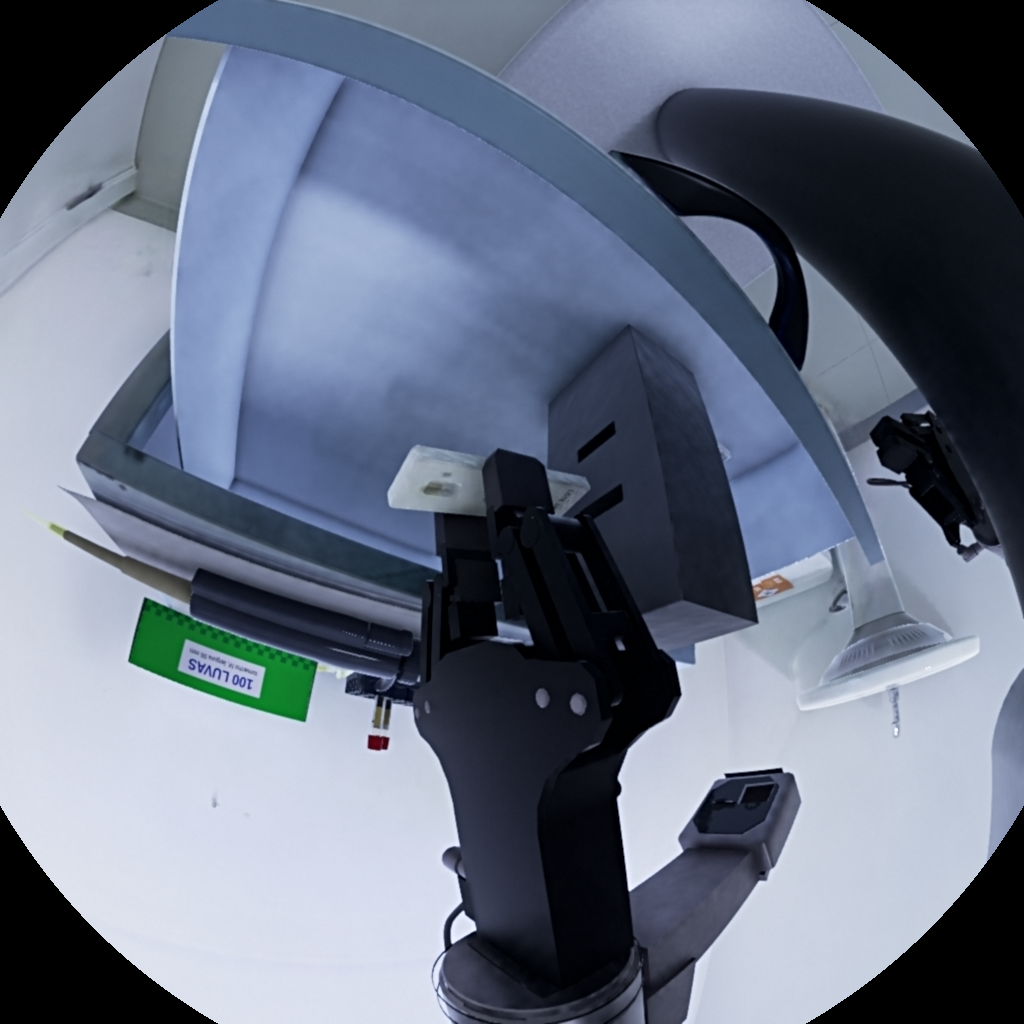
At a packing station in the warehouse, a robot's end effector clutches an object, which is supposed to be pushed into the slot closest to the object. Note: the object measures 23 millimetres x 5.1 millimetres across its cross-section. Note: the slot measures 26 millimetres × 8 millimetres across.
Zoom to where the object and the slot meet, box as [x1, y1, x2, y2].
[320, 260, 710, 650]
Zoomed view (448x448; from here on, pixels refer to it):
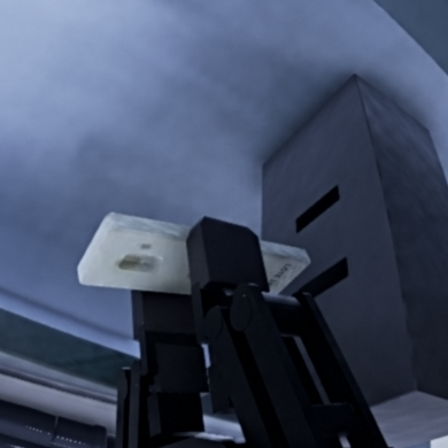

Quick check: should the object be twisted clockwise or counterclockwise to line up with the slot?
clockwise

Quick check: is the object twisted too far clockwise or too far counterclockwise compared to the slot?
counterclockwise

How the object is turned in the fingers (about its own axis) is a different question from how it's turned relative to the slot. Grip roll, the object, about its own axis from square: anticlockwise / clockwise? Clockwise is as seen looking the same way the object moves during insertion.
Anticlockwise

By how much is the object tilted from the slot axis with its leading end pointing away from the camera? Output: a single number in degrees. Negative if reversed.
+15

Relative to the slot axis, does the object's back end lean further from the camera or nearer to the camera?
Nearer

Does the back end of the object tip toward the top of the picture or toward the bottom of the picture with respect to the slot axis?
Down

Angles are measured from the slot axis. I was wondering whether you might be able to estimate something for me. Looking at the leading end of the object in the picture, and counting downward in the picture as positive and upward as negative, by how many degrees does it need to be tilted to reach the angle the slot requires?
+11°

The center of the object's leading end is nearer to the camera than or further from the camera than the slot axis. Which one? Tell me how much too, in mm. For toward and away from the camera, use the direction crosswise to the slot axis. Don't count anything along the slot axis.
0.9 mm nearer

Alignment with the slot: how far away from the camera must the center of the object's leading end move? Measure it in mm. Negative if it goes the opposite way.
+0.9
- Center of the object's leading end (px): (288, 276)
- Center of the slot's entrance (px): (321, 282)
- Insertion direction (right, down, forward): [0.85, 0.32, 0.41]
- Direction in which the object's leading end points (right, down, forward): [0.79, 0.08, 0.60]
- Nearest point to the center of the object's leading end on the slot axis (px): (289, 268)
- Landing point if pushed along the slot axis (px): (320, 290)
